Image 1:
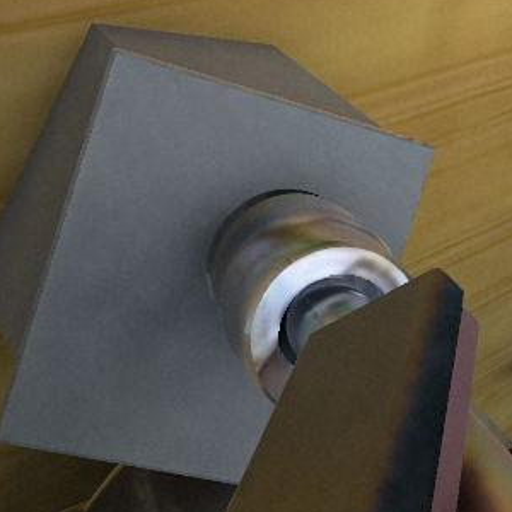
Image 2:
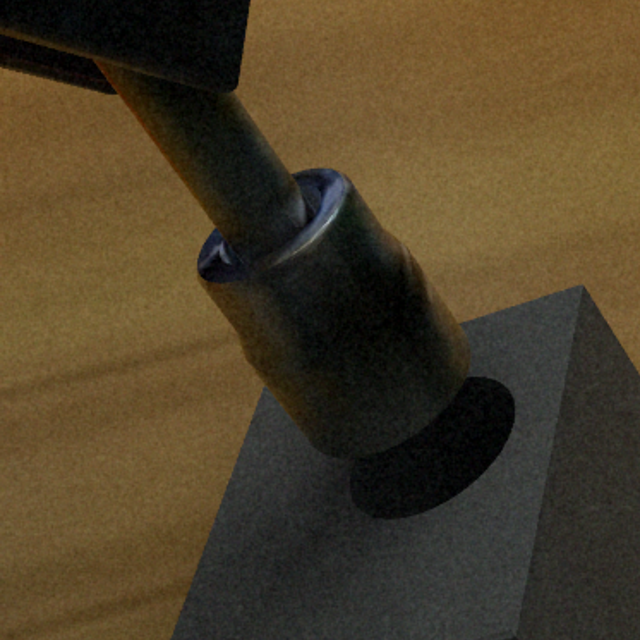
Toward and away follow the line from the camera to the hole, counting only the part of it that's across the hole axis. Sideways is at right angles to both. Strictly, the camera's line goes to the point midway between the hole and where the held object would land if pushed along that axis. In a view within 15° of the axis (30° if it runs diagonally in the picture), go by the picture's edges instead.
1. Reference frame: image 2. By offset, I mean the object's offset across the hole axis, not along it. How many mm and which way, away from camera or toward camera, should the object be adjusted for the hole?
1.9 mm toward the camera.
